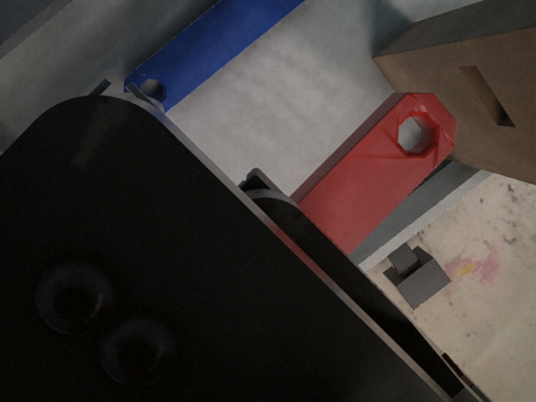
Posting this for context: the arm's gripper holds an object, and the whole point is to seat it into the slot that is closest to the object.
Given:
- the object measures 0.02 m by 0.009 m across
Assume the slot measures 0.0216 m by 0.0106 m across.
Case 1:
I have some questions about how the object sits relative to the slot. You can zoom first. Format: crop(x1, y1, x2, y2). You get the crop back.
crop(206, 0, 536, 330)
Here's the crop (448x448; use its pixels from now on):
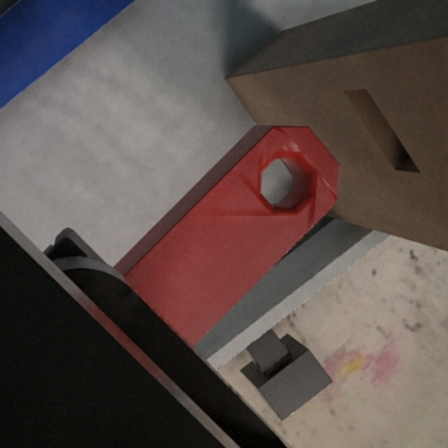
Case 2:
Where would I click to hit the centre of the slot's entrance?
[381, 131]
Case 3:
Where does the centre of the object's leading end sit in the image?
[313, 145]
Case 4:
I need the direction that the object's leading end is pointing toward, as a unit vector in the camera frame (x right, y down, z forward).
[0.71, -0.71, 0.00]
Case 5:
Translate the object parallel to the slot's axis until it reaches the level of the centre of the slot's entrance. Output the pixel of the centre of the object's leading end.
[385, 88]
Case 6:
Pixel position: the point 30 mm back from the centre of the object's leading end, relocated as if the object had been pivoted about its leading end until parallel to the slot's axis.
[190, 241]
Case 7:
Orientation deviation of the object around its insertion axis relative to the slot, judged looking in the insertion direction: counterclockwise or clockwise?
clockwise
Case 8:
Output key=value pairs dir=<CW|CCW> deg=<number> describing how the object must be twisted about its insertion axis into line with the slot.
dir=CCW deg=3
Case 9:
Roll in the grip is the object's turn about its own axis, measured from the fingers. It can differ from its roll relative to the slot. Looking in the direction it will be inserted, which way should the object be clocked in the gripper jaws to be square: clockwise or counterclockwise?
Counterclockwise
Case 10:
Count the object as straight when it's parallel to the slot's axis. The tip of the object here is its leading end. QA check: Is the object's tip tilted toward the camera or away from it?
The tip is tilted 2° away from the camera.
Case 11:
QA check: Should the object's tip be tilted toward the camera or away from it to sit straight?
The tip should be tilted 2° toward the camera.
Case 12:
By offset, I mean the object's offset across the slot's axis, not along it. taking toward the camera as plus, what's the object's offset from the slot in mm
+15.1 mm
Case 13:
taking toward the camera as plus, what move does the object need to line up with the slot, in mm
-15.1 mm
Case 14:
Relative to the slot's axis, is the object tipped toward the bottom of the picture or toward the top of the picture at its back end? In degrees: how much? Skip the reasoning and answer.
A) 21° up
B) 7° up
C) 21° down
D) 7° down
D
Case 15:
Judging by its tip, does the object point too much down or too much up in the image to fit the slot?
up
